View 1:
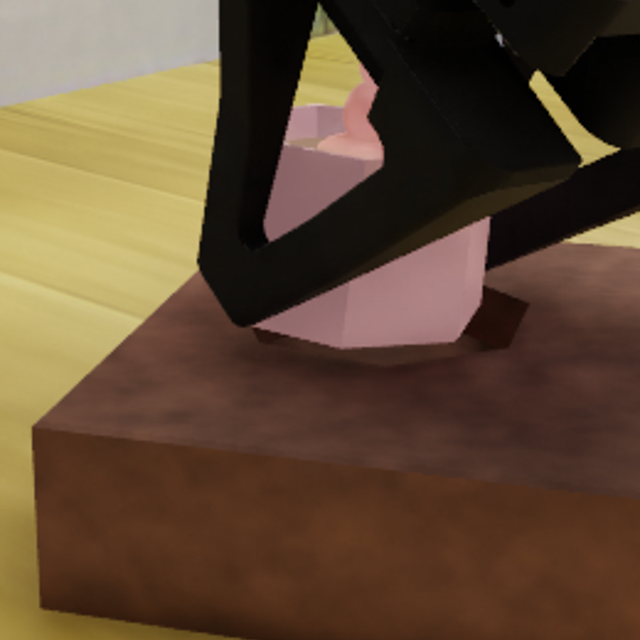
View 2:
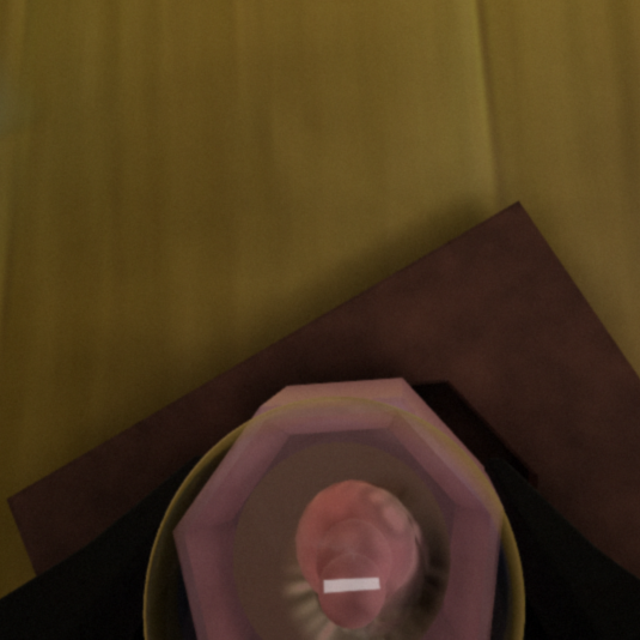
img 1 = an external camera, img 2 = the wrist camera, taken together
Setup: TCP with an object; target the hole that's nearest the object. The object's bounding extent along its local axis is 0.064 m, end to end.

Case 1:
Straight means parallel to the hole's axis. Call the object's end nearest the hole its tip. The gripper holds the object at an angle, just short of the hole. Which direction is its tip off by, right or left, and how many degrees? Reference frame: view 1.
Left, 5 degrees

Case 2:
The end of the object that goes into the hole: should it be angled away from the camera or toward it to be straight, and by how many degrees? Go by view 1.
Away from the camera, 2°

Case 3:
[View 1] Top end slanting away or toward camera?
away

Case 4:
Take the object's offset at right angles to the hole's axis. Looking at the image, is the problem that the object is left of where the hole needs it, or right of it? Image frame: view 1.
It's left of it.

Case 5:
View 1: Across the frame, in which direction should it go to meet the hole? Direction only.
right

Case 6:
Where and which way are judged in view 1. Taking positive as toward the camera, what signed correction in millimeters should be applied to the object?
-4 mm

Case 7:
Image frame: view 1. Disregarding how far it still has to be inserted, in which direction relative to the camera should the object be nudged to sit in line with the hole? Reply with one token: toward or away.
away

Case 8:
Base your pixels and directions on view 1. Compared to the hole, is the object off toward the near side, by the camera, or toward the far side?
Toward the near side, 4 mm.
